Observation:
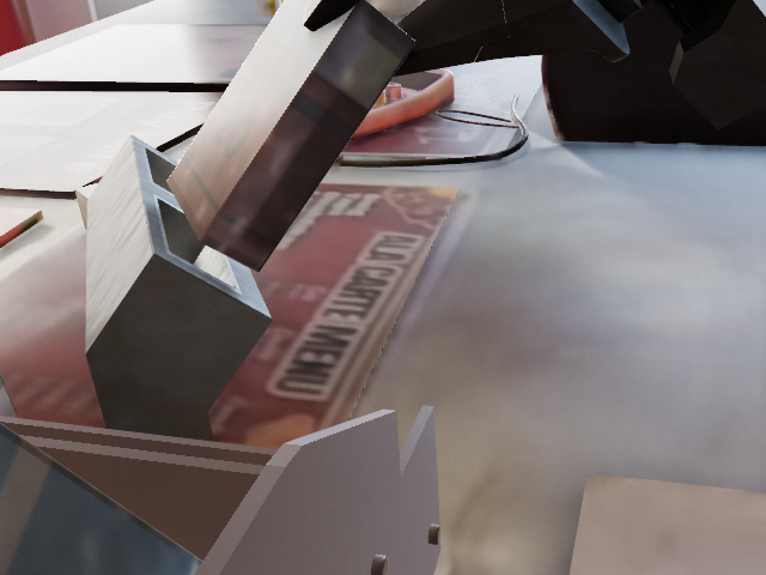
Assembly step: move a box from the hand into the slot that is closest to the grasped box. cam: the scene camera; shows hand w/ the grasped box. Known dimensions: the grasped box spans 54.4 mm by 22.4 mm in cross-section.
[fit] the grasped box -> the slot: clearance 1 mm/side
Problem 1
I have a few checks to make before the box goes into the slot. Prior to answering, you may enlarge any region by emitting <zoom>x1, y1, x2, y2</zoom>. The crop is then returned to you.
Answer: <zoom>30, 0, 470, 440</zoom>
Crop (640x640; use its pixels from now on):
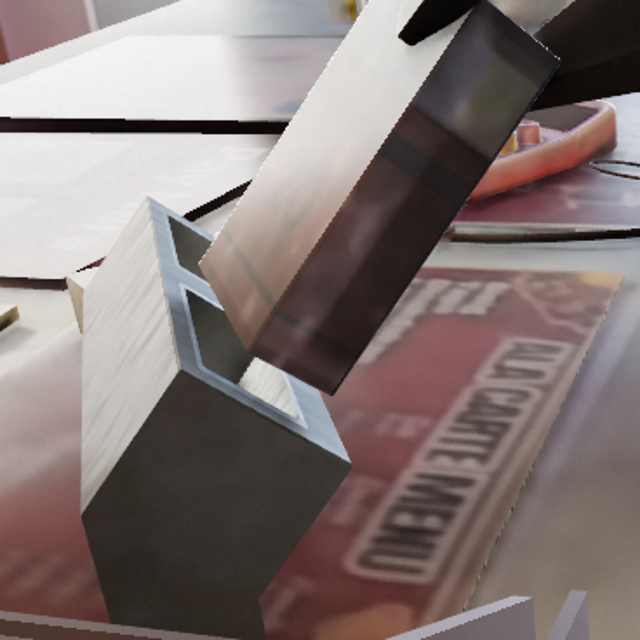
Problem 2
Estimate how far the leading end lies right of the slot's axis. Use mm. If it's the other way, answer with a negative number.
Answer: 1.4
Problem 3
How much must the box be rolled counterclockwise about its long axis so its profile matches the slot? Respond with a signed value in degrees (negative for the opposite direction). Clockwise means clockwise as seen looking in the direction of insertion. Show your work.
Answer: Across its leading end, its midline runs from (219, 304) to (301, 349)
Matched to the slot, that would run from (218, 302) to (303, 351)
So it's rolled about 7° counterclockwise
=> -7
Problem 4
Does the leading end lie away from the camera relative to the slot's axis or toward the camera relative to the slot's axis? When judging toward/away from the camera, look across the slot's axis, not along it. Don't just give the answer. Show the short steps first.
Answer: Leading end at (261, 327), slot at (238, 349)
Gap along the axis ≈ 8.0 mm
Pushed straight in, it lands at (242, 355)
Its miss has a component of 3.0 px toward the camera
Scale that way ≈ 1.0 px/mm
Offset = 3.0 / 1.0 = 3.0 mm
=> Toward
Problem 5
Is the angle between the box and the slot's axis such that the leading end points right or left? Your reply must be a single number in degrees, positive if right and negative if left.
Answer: 1
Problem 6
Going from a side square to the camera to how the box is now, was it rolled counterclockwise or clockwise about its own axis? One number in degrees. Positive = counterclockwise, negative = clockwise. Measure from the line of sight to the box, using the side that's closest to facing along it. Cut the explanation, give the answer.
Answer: 23
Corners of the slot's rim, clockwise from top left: (184, 287), (267, 336), (301, 421), (202, 366)
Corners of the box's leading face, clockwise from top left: (197, 264), (274, 306), (334, 398), (246, 352)
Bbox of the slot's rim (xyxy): [184, 287, 301, 421]
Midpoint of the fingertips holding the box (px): (447, 65)
